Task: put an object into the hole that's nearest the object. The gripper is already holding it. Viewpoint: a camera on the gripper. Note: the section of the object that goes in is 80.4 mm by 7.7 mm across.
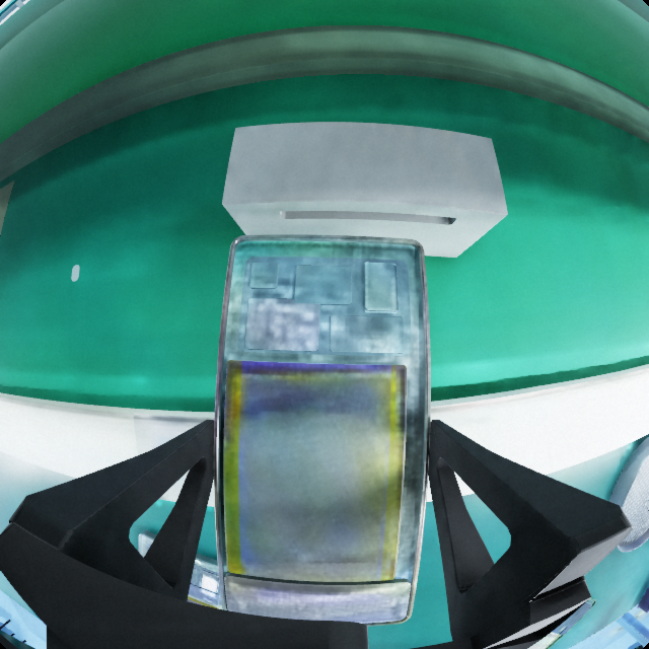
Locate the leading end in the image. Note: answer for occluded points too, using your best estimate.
[327, 238]
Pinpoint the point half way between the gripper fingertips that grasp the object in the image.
[321, 436]
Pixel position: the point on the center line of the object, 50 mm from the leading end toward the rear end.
[323, 359]
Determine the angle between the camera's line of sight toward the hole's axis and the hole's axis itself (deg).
65°
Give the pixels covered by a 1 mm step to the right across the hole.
2.2
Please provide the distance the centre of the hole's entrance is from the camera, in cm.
14.5 cm
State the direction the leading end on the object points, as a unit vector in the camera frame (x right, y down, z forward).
[0.03, -0.97, 0.22]
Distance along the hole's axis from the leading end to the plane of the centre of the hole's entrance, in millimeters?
15 mm
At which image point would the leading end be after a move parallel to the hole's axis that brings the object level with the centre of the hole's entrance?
[328, 207]
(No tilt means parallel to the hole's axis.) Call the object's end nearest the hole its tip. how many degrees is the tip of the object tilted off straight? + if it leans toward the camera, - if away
-8°
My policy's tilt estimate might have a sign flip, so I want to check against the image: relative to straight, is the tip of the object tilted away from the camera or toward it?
The tip is tilted away from the camera.
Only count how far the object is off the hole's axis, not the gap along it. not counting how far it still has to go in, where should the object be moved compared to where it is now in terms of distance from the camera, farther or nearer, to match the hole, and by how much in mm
farther, 8 mm
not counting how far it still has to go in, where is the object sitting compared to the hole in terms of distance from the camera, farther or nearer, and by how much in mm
nearer, 8 mm
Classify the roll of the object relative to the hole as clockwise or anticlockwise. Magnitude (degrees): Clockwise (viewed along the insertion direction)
Clockwise, 2°
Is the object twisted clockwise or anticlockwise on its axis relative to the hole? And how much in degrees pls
Clockwise, 2°
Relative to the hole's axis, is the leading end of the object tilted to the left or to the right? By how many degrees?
0°
